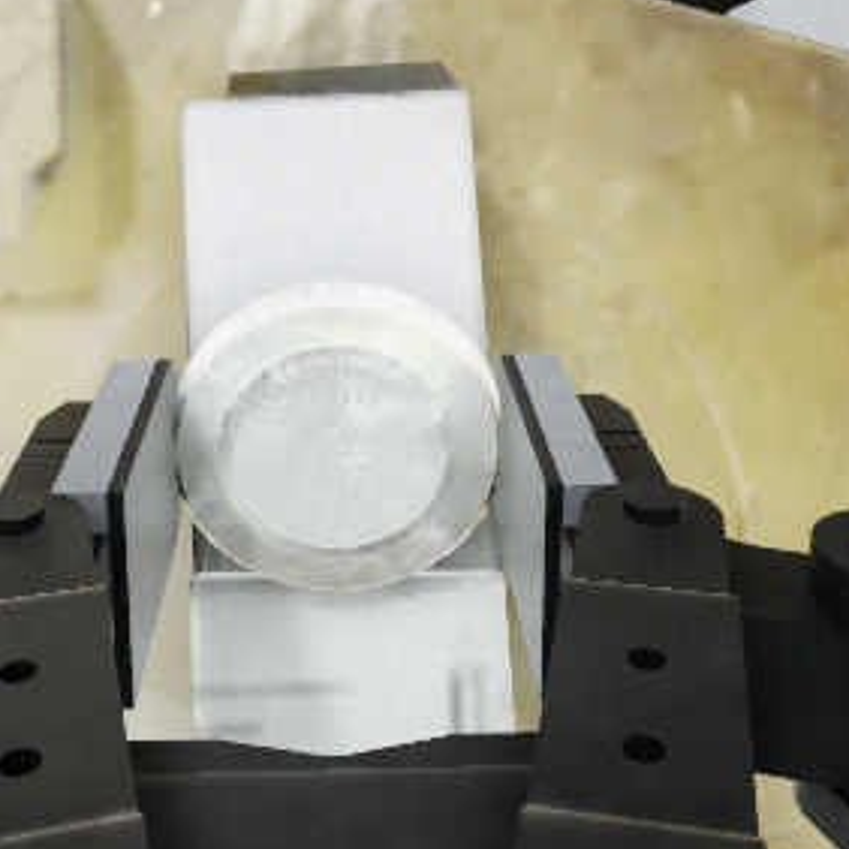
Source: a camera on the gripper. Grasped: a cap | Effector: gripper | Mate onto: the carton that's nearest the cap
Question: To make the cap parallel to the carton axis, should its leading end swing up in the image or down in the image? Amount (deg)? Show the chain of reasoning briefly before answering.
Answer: Leading end at (338, 430)
10 mm back along its center line: (338, 475)
If it were straight, that would be at (341, 445)
The difference has a component of 31.4 px down in the image
At about 9.03 px/mm, that's 31.4 / 9.03 = 3.5 mm
Its tail end leans asin(3.5 / 10) = 20° that way, so its leading end points up in the image
Final answer: Down, 20°
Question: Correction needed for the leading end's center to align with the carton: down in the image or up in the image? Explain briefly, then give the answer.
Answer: Leading end at (338, 430), carton at (339, 339)
Gap along the axis ≈ 7.7 mm
Pushed straight on, it lands at (336, 420)
Its miss has a component of 80.5 px down in the image
Scale that way ≈ 8.06 px/mm
Offset = 80.5 / 8.06 = 10.0 mm
Final answer: Up
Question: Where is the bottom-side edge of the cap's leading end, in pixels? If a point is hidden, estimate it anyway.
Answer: (338, 571)
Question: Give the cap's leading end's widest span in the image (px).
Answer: 330 px
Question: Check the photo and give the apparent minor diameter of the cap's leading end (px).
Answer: 291 px
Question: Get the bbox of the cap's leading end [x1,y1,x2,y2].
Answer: [172, 278, 501, 570]
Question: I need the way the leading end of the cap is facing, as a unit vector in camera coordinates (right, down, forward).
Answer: [-0.03, -0.31, 0.95]
